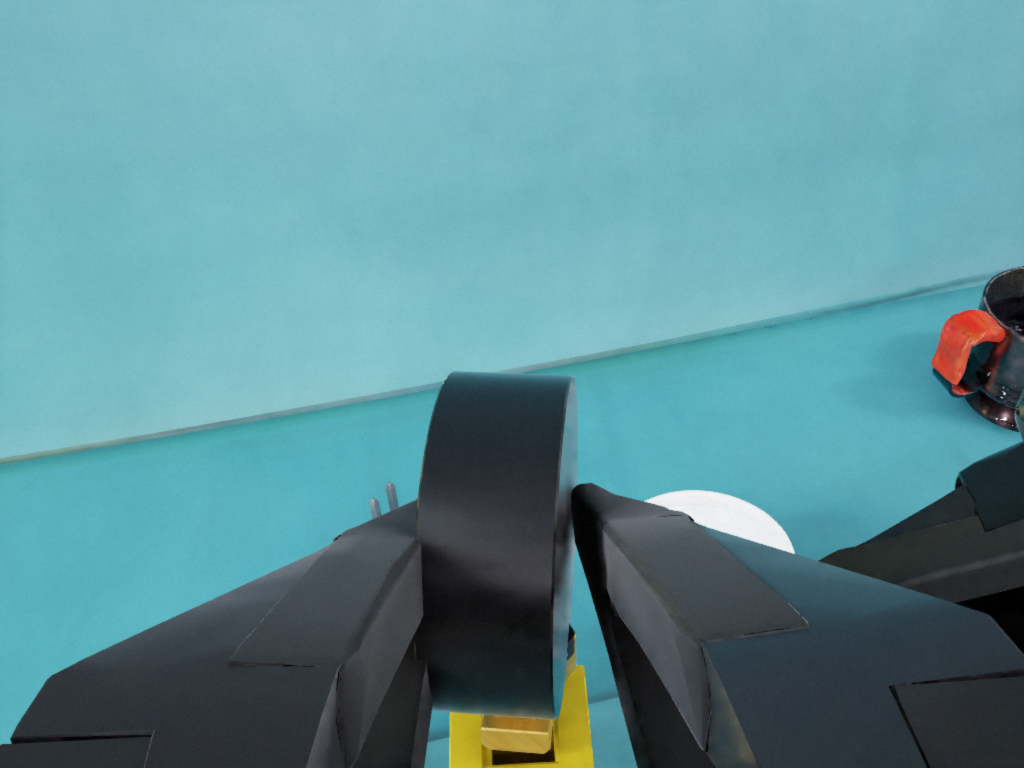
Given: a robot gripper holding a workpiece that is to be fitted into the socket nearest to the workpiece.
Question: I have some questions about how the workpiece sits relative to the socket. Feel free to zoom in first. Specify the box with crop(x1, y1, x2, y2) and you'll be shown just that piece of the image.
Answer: crop(380, 488, 660, 768)
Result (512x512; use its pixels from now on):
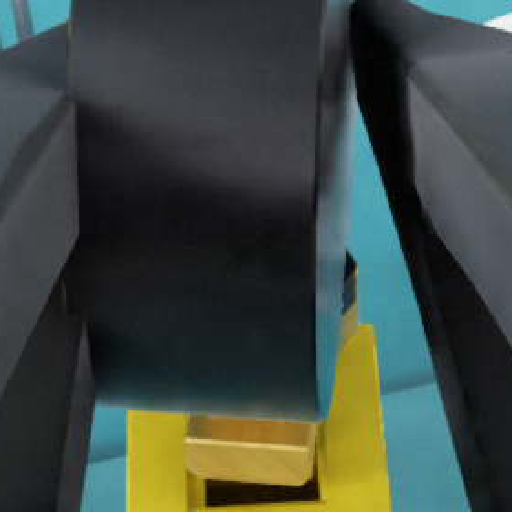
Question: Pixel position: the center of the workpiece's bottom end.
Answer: (256, 436)
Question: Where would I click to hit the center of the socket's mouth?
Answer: (255, 441)
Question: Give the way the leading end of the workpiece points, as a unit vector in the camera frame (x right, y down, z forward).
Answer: [0.05, 0.76, 0.65]
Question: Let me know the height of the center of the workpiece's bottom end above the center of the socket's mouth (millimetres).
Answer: 4 mm
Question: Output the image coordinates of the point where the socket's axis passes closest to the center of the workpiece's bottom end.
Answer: (253, 419)
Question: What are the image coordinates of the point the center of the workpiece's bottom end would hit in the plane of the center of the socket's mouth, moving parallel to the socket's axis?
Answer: (258, 458)
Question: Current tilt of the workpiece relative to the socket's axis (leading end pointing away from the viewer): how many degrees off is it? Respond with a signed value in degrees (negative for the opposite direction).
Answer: -2
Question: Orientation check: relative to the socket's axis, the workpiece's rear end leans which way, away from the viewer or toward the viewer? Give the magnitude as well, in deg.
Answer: away, 2 degrees
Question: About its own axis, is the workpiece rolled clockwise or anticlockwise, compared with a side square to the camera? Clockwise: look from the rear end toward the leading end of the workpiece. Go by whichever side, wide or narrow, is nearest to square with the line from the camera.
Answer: clockwise
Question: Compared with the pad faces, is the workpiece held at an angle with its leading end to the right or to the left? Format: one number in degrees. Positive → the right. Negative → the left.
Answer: 0
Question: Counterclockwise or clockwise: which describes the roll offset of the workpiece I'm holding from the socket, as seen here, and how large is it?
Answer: Clockwise, 8°.
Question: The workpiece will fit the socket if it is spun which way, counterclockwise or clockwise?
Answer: counterclockwise
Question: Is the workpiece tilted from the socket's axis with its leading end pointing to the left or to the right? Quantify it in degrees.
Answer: left, 1 degree
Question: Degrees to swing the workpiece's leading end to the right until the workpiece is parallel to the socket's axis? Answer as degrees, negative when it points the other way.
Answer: 1
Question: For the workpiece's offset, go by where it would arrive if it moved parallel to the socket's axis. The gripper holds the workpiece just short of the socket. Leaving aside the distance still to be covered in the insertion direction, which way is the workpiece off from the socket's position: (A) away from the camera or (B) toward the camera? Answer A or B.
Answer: B
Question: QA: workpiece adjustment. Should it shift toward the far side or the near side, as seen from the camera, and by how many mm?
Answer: Far side, 2 mm
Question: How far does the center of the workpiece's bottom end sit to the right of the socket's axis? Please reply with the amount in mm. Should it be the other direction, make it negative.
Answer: 0
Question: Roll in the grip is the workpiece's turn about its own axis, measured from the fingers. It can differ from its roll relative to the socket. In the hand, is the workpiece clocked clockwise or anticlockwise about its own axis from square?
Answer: clockwise
